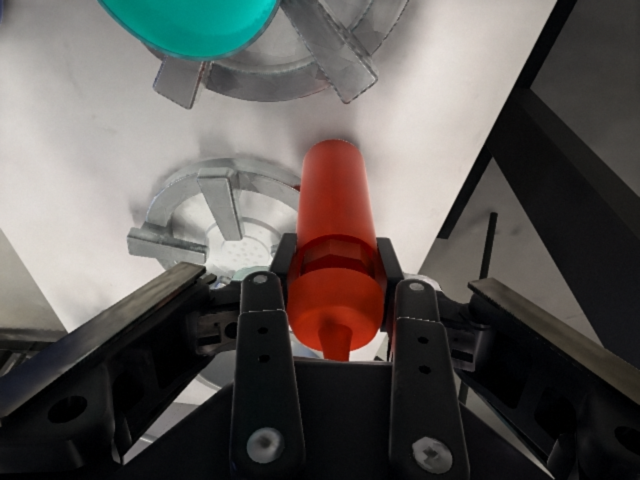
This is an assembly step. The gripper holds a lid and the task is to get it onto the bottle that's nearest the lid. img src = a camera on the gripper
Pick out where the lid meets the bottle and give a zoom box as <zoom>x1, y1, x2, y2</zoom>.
<zoom>220, 270, 400, 450</zoom>
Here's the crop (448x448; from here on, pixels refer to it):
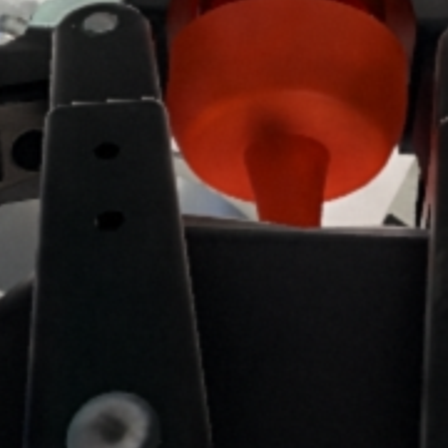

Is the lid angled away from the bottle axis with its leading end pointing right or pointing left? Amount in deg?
1° left

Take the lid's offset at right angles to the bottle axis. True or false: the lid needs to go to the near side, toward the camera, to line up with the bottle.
False

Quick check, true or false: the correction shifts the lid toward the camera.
False
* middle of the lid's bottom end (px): (285, 76)
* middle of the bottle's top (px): (288, 26)
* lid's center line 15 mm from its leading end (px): (284, 168)
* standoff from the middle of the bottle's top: 10.6 mm
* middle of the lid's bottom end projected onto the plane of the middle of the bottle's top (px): (287, 20)
